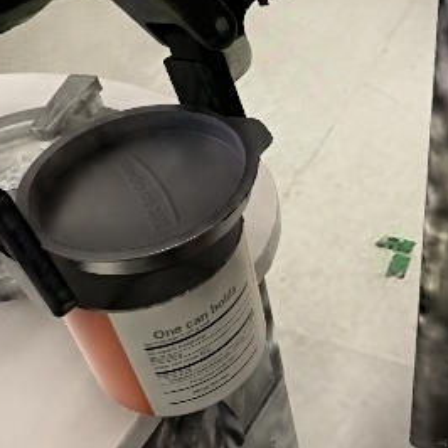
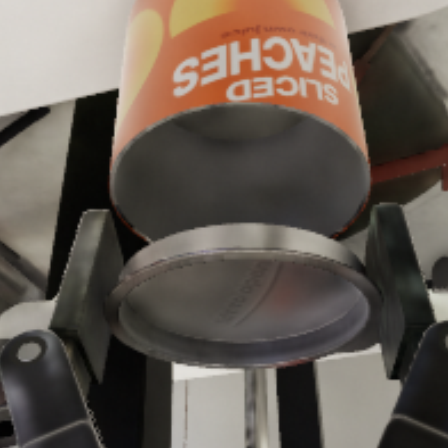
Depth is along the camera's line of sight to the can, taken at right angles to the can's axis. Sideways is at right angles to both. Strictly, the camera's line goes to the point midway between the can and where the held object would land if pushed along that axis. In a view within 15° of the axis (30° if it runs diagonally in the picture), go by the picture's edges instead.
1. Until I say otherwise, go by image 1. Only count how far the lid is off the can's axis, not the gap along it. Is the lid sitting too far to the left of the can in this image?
No
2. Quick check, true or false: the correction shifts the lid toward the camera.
False
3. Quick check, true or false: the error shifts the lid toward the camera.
True
